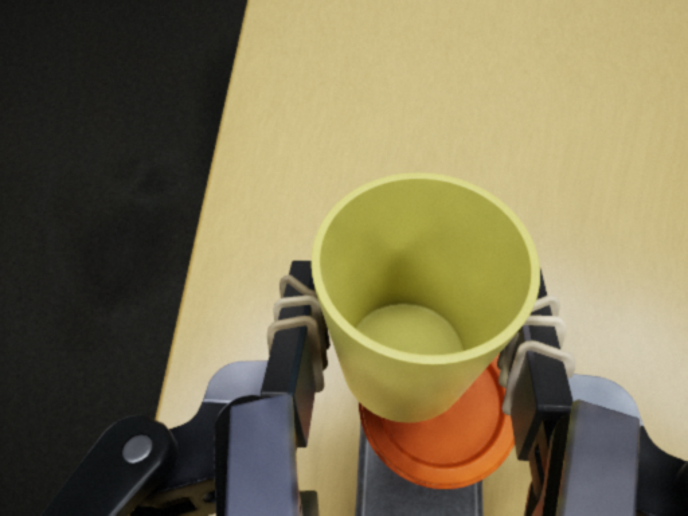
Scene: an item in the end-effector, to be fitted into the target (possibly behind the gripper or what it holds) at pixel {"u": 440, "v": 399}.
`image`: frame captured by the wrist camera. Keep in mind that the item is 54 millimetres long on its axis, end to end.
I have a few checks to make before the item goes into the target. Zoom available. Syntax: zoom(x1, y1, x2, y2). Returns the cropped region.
zoom(230, 196, 550, 516)
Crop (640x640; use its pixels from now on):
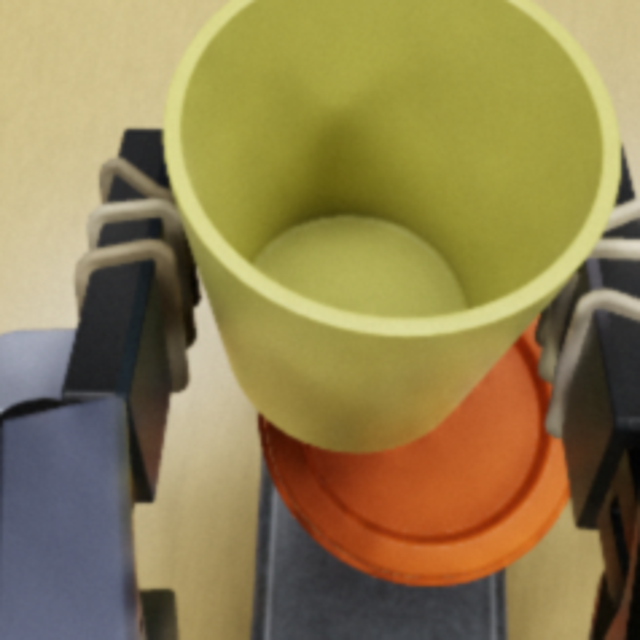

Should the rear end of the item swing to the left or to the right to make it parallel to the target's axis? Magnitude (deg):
left, 3 deg

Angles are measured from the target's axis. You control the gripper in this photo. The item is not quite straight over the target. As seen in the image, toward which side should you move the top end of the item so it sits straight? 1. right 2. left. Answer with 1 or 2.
2

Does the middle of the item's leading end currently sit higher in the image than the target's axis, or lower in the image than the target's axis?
higher

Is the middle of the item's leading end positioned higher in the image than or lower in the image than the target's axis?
higher

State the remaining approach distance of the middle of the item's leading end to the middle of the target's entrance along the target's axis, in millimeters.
Hard to tell from nearly end-on: roughly 5 to 24 mm. A side view would settle it.
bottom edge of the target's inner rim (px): (431, 543)
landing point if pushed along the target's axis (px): (345, 350)

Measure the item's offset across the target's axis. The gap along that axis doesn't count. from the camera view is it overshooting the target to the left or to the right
to the left

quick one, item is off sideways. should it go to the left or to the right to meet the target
to the right
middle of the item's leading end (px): (349, 327)
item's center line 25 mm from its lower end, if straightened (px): (356, 289)
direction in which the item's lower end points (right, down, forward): [0.03, 0.55, 0.84]
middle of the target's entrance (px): (422, 407)

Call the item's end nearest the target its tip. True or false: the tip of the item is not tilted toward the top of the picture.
True

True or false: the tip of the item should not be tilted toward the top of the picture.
False

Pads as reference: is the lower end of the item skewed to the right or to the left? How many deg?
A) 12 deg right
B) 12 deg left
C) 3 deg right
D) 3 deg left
D
